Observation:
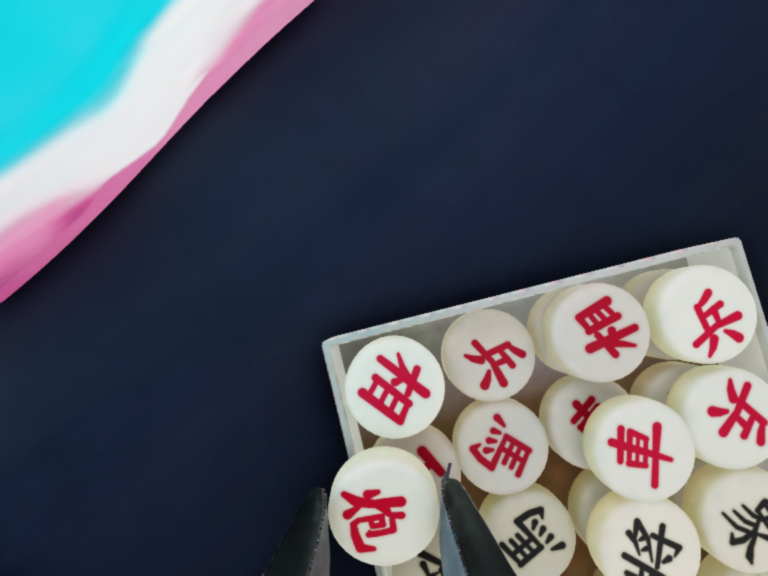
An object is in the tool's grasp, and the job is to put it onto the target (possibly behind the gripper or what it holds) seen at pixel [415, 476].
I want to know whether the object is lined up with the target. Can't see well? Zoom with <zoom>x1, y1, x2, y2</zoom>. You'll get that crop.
<zoom>240, 316, 500, 576</zoom>
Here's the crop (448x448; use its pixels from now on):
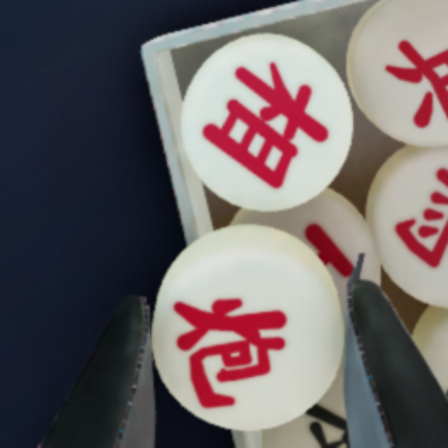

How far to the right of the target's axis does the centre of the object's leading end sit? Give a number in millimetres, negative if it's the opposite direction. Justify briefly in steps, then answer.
Leading end at (247, 305), target at (301, 276)
Gap along the axis ≈ 10.3 mm
Pushed straight on, it lands at (248, 277)
Its miss has a component of 53.5 px to the left
Scale that way ≈ 6.16 px/mm
Offset = 53.5 / 6.16 = 8.7 mm
=> -8.7

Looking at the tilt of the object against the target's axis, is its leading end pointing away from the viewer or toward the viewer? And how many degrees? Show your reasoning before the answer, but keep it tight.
If it were straight, the object would be seen about 23° from end-on
It's seen about 32° from end-on
Its rear end leans 32 - 23 = 9° away from the viewer, so its leading end points toward the viewer
=> Toward, 9°

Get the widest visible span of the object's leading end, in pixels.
178 px

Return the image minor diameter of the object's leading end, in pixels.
169 px

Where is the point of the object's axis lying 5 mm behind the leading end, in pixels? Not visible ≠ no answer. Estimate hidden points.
(247, 326)

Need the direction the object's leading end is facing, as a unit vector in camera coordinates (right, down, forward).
[0.00, -0.09, 1.00]

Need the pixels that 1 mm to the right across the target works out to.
6.2

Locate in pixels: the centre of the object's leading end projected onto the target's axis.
(306, 304)
